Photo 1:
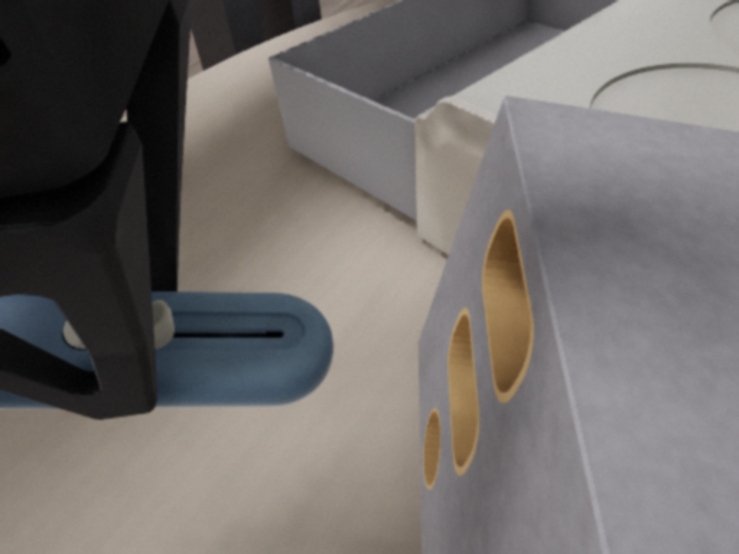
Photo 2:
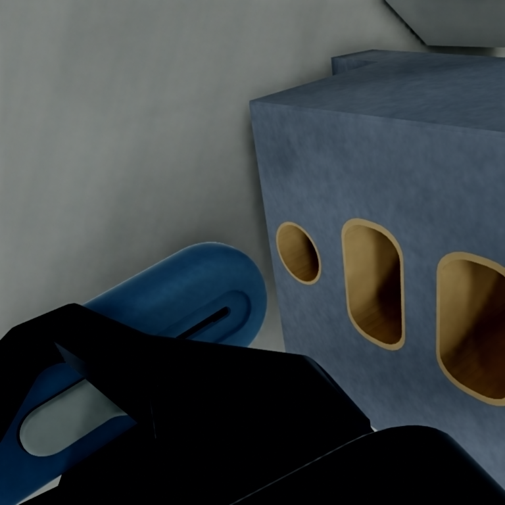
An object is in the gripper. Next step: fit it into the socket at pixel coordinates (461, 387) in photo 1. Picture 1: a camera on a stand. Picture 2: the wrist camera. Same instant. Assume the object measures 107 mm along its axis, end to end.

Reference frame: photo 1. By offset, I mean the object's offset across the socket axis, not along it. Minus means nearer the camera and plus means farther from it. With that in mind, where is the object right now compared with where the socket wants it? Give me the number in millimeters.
+16 mm
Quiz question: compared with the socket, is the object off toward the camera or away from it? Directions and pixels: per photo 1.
Away from it
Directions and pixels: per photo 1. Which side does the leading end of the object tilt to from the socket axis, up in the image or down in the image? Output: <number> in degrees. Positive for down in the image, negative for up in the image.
-7
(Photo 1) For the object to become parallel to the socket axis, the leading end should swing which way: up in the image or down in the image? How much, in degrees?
down, 7 deg
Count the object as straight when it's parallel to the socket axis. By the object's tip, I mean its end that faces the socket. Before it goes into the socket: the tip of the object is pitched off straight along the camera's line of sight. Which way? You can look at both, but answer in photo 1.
Away from the lens
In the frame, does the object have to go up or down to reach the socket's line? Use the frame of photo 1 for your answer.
It has to go down in the frame.
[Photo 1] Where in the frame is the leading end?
(333, 347)
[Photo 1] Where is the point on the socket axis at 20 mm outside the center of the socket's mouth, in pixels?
(376, 377)
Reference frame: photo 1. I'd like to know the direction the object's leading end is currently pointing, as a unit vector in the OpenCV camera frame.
[0.99, 0.02, 0.13]
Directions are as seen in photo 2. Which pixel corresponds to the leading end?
(258, 275)
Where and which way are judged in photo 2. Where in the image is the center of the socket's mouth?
(372, 286)
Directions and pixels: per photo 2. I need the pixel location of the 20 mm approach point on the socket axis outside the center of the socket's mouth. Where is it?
(319, 317)
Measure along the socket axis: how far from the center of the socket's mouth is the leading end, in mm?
30 mm
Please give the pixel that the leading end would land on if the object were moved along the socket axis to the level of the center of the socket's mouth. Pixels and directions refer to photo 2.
(344, 232)
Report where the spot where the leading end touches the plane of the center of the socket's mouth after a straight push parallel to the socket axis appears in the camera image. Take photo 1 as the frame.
(448, 361)
